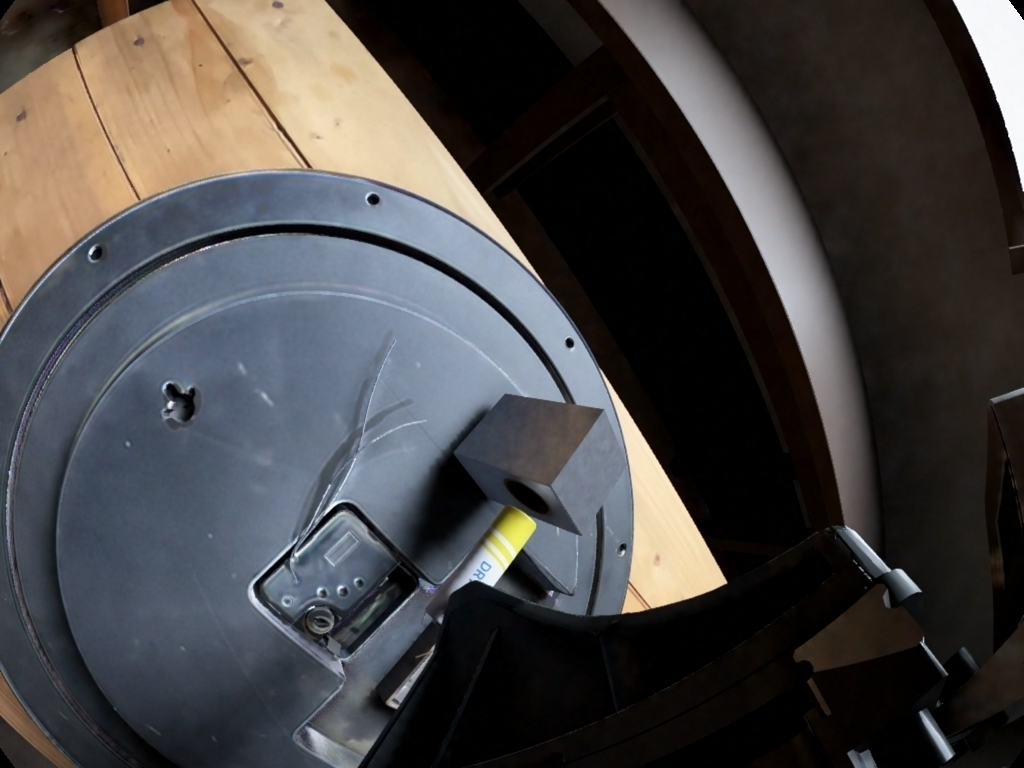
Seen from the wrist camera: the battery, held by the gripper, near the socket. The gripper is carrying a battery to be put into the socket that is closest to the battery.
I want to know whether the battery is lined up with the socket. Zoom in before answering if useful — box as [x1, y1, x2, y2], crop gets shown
[470, 480, 610, 620]
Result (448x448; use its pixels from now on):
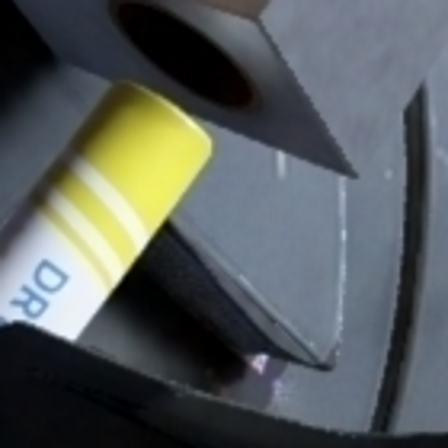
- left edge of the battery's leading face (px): (116, 76)
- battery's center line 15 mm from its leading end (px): (89, 215)
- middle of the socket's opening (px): (183, 56)
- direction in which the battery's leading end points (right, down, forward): [0.58, -0.69, 0.43]

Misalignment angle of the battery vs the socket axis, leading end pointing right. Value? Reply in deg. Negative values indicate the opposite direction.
-1
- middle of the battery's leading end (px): (165, 112)

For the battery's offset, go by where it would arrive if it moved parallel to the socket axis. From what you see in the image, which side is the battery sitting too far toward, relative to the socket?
The right
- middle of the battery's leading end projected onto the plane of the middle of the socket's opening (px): (204, 61)
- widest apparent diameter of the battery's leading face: 121 px
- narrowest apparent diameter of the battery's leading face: 26 px
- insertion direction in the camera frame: [0.58, -0.66, 0.48]
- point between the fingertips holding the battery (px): (74, 338)

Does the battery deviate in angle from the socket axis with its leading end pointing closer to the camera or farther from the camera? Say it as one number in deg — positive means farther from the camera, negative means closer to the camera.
-3
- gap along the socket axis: 7.8 mm
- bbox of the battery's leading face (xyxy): [116, 75, 216, 148]

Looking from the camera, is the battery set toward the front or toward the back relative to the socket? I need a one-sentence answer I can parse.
It is set toward the front.

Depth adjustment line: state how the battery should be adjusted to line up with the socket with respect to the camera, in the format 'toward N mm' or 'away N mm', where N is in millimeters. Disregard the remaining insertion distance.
away 3.0 mm
